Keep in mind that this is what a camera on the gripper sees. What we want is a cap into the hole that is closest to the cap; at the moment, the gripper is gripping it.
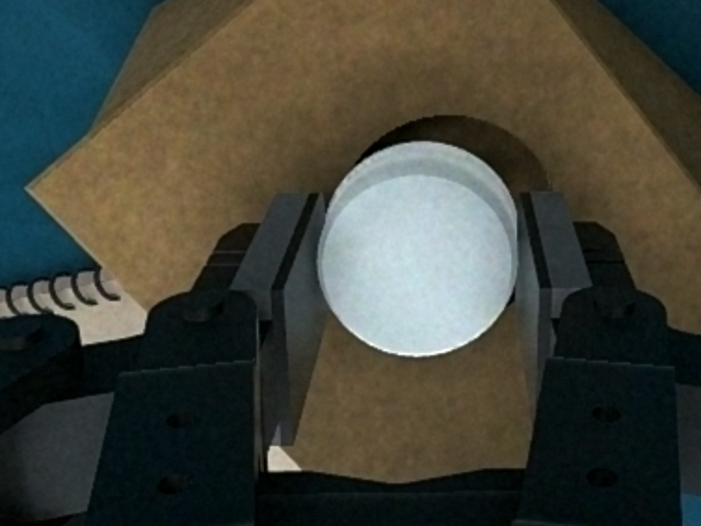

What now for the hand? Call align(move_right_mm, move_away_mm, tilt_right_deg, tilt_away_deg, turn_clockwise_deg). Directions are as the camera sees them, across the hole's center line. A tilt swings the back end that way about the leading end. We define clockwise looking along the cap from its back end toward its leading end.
align(4.1, -1.4, 1, 1, 0)
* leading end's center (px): [422, 233]
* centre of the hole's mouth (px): [448, 221]
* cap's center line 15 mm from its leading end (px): [420, 263]
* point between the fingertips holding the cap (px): [420, 266]
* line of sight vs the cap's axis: 17 degrees
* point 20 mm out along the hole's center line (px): [450, 263]
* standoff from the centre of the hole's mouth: 2 mm
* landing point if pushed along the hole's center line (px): [422, 230]
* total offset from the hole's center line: 4 mm
